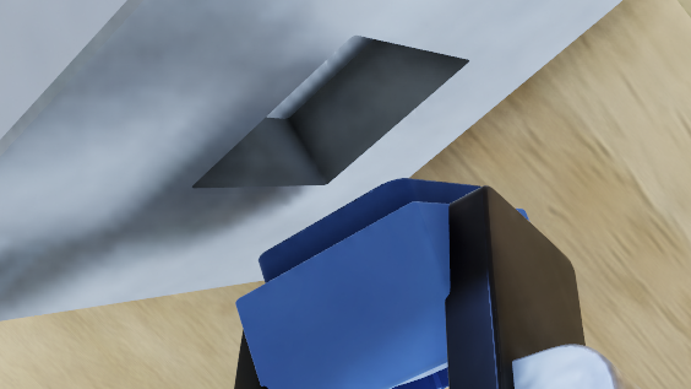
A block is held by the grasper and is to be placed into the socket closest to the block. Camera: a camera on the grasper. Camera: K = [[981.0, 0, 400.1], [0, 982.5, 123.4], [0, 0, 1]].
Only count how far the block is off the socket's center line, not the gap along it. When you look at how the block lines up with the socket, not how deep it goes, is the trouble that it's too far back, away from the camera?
Yes

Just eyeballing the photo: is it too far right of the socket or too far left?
It's too far left.

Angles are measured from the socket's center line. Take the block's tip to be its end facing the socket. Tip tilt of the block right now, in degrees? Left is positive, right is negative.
-10°

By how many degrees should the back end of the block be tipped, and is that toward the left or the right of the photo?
10°, toward the right.
